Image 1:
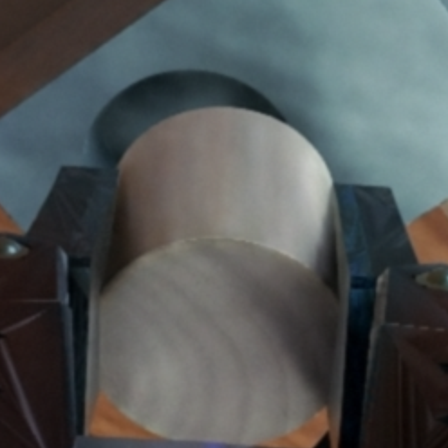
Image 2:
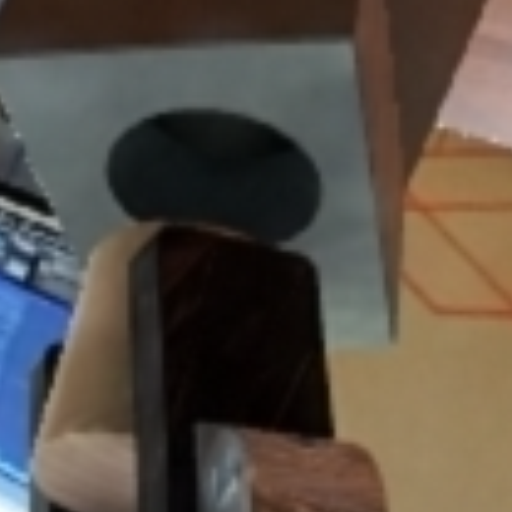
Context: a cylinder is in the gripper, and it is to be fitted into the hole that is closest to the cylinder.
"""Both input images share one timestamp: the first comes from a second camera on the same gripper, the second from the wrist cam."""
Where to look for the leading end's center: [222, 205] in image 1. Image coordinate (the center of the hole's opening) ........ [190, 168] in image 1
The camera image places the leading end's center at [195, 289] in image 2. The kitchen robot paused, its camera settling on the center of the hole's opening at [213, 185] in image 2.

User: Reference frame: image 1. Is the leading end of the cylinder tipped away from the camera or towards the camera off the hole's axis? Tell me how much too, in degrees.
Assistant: Towards, 3°
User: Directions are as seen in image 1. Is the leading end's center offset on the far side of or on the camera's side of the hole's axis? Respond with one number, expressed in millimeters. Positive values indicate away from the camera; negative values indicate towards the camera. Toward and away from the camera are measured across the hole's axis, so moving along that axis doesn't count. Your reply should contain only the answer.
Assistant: -2.1
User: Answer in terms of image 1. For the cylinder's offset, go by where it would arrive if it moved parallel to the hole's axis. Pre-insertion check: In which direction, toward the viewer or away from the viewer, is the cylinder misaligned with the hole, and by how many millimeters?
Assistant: Toward the viewer, 2.1 mm
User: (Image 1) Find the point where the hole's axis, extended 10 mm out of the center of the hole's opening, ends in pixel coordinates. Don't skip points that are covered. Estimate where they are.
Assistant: [186, 203]
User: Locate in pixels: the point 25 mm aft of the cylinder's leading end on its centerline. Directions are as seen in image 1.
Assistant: [216, 323]
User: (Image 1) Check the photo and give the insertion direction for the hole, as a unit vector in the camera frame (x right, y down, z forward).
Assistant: [0.04, -0.44, 0.89]
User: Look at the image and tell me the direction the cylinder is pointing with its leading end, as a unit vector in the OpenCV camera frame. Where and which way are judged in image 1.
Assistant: [0.04, -0.49, 0.87]
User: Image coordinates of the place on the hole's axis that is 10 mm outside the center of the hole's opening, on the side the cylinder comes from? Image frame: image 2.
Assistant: [202, 245]
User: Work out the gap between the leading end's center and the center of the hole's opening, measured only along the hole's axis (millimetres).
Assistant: 13.5 mm
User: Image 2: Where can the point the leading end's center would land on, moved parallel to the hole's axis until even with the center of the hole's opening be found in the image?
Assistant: [210, 209]
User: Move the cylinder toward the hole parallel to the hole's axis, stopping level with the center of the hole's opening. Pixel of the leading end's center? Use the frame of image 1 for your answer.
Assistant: [225, 157]
